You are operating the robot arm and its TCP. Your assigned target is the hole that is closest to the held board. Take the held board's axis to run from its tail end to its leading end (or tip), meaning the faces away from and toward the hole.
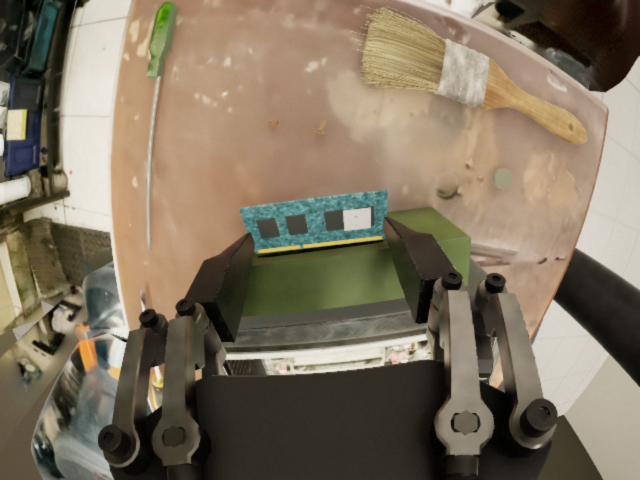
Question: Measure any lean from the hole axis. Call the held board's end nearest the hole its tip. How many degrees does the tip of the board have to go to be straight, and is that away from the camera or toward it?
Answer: 23°, toward the camera
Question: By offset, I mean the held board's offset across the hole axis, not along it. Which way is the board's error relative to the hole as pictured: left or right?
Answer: Left
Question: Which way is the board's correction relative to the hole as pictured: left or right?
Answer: Right
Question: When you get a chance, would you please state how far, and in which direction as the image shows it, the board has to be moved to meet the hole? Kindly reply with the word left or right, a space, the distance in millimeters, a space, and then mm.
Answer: right 0.8 mm
